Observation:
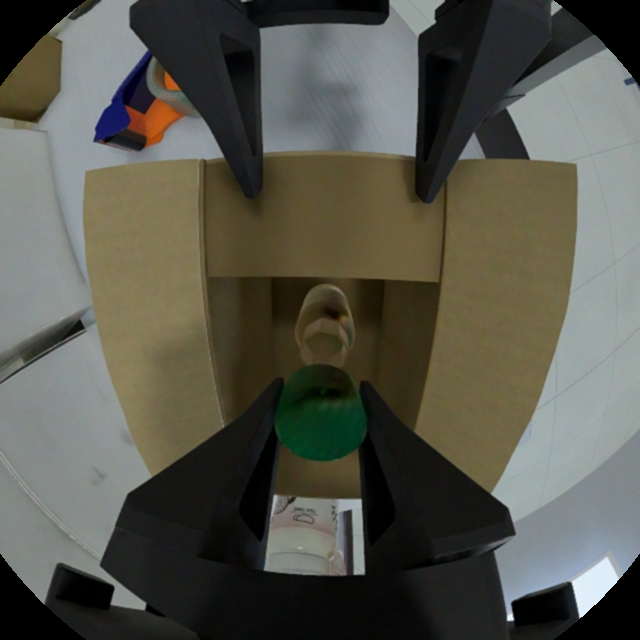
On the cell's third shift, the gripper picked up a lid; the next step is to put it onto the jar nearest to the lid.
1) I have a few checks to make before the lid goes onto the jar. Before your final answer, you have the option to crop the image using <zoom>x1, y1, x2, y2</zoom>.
<zoom>210, 280, 410, 480</zoom>
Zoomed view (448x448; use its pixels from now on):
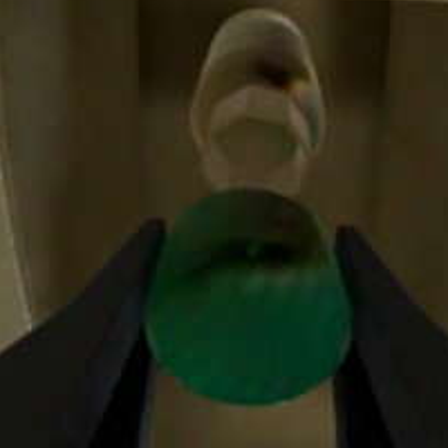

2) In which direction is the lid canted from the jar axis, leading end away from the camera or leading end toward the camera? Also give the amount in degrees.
Away, 8°

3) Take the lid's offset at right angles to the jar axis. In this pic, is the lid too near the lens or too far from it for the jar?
Too far

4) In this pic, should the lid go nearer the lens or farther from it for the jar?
Nearer

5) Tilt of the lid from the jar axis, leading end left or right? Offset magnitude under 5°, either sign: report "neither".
neither
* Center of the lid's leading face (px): x=248, y=267
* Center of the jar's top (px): x=255, y=163
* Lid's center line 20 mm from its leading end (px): x=246, y=326
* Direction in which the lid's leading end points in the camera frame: [0.02, -0.19, 0.98]
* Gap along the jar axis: 37 mm
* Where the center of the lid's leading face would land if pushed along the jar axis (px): x=255, y=177
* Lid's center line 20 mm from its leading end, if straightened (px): x=242, y=339
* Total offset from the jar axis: 4 mm
